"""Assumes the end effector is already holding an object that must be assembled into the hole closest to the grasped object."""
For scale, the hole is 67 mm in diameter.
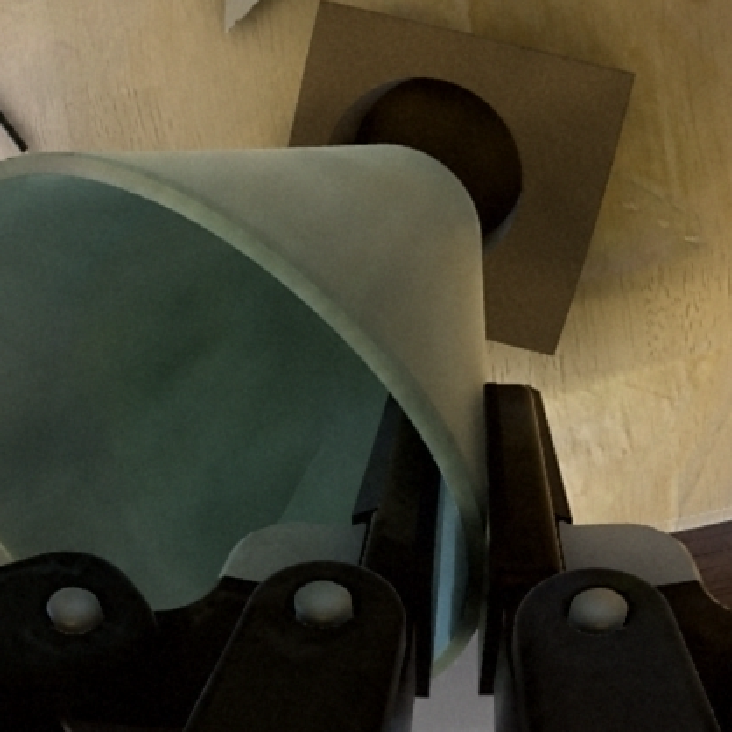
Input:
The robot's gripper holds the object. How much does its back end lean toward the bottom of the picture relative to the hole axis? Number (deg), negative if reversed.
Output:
+1
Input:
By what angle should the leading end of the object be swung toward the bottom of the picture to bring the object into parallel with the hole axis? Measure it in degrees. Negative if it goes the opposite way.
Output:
+1
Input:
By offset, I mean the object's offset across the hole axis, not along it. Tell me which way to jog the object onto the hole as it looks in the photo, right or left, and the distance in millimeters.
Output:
Right, 4.1 millimeters
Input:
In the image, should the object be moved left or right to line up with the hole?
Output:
Right
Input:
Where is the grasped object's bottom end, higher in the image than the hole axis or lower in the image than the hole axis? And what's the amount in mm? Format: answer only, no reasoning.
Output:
12.4 mm lower
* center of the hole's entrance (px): (419, 178)
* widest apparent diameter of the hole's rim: 202 px
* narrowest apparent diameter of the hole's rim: 194 px
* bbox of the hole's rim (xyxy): [323, 76, 522, 275]
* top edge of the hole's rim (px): (419, 76)
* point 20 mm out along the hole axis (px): (406, 190)
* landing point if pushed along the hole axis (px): (407, 214)
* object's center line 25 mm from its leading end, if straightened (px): (365, 259)
